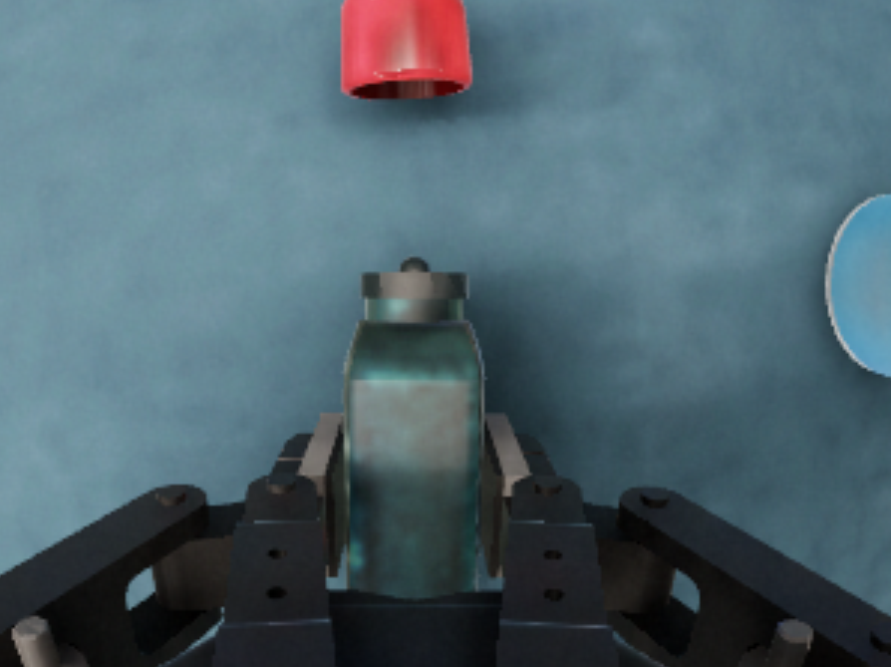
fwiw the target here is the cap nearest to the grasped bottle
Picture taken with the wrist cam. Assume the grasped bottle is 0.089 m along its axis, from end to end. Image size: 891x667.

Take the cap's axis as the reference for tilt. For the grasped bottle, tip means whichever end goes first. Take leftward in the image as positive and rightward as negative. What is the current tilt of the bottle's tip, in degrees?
-3°
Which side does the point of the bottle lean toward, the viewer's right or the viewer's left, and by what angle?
The viewer's right, 3°
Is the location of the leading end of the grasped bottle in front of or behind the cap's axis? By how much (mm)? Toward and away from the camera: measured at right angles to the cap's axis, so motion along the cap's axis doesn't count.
Unclear from this view: somewhere between 7.0 mm in front and 9.0 mm behind. A closer look or another angle would help.
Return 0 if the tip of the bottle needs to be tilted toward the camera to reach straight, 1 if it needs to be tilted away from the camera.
0
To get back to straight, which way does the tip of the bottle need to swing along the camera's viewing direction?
Toward the camera
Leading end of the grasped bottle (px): [414, 256]
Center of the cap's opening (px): [407, 89]
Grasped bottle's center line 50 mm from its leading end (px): [413, 482]
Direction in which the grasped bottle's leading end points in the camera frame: [0.01, -0.99, -0.11]
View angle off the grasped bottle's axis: 87°
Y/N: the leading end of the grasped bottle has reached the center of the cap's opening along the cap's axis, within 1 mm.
No
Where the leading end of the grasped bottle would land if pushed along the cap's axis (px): [406, 87]
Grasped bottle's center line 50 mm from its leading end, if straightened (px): [425, 474]
